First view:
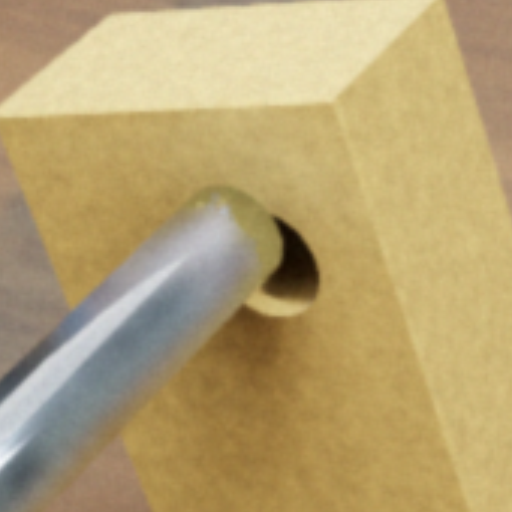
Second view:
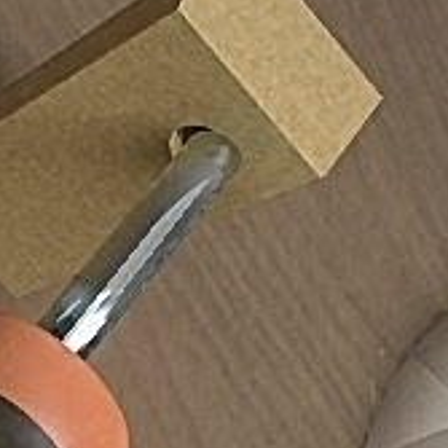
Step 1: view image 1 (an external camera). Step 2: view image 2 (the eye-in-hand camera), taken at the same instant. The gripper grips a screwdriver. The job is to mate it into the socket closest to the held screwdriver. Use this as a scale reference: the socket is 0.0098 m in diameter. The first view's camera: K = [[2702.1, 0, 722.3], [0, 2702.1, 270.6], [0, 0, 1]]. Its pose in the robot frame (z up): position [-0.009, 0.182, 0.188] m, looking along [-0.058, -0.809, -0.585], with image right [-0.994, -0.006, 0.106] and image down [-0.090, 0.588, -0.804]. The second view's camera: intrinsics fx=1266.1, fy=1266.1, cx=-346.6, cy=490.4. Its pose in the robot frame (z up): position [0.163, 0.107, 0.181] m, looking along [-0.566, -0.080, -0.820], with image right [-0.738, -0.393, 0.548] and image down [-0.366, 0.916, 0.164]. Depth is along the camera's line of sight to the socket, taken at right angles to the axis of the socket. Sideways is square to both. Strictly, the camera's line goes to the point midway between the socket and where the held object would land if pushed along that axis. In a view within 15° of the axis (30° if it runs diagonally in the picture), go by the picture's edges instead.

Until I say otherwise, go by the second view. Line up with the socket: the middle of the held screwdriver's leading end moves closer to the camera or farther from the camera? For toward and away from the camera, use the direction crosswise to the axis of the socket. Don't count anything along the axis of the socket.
Farther
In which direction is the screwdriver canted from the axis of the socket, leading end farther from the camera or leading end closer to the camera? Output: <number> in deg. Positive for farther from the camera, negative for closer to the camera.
0
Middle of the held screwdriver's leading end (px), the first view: [235, 231]
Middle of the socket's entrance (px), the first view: [262, 262]
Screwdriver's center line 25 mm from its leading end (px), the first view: [48, 419]
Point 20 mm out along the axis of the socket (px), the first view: [122, 406]
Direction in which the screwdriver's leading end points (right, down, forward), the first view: [0.37, -0.52, 0.77]
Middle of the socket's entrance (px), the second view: [201, 152]
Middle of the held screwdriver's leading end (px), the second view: [214, 153]
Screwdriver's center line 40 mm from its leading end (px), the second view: [61, 341]
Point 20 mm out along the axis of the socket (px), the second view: [130, 242]
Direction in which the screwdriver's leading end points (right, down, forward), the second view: [0.64, -0.72, 0.27]
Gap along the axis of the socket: 0.0021 m
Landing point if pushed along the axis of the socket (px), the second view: [222, 144]
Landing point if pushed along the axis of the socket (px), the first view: [249, 217]
